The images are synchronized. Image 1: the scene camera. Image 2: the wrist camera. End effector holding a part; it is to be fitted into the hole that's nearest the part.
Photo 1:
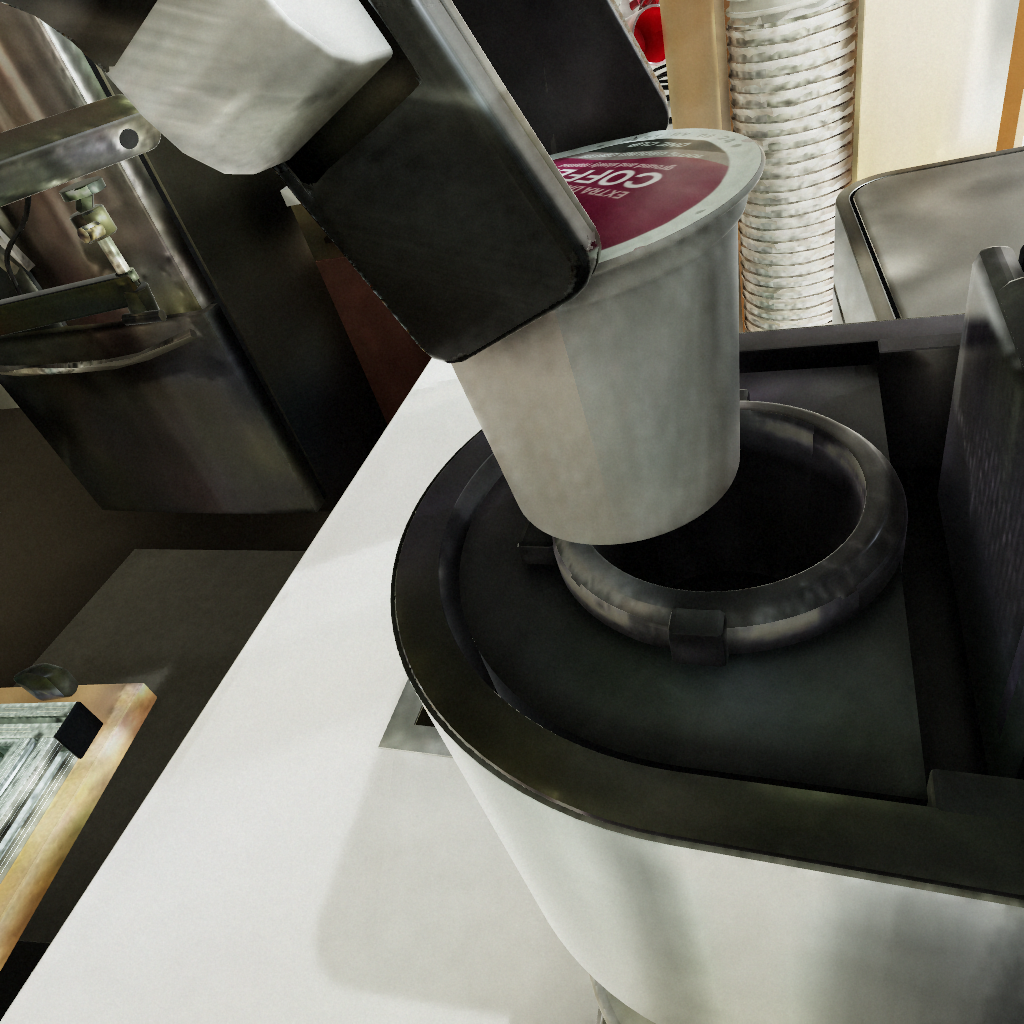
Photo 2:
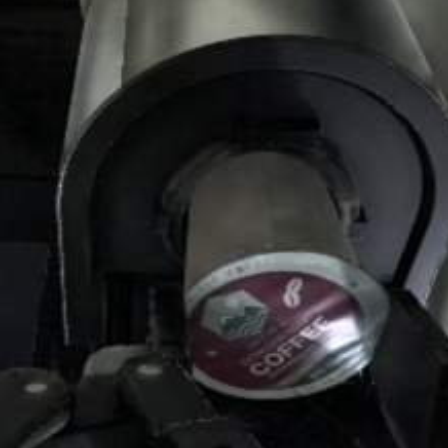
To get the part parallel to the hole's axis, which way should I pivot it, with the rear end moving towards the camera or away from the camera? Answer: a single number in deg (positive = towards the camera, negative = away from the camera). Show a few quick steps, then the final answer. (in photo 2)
If it were straight, the part would be seen about 41° from end-on
It's seen about 40° from end-on
Its rear end leans 41 - 40 = 1° towards the camera, so its leading end points away from the camera
Answer: -1
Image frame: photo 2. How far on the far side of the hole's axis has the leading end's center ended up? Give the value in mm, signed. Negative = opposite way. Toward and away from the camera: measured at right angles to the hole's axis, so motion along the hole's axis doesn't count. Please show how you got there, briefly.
Photo 2: leading end at (258, 207), hole at (260, 228)
Photo 1: leading end at (624, 470), hole at (714, 487)
Let g be the gap along the axis, d the offset away from photo 2's camera, and s the offset to the right in photo 2
s ≈ 0.3 mm
In photo 2 it looks -5.8 mm out along the axis: 0.68 g + 0.73 d = -5.8
In photo 1 it looks -14.1 mm across the axis (right is positive): 1.0 d - 0.09 s = -14.1
Solving: g = 6.6 mm, d = -14.1 mm
Answer: -14.1
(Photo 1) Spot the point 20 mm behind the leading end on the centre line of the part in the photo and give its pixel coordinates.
(599, 366)
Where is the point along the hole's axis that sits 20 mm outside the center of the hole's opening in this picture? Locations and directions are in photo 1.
(703, 387)
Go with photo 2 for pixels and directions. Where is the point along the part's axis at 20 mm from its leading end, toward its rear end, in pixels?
(266, 258)
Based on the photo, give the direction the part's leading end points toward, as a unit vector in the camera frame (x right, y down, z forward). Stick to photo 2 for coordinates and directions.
[-0.01, -0.68, 0.74]
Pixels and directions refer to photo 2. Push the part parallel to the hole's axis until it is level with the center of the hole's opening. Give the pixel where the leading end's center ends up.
(256, 191)
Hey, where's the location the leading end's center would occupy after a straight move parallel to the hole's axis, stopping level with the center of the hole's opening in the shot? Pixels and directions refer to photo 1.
(630, 500)
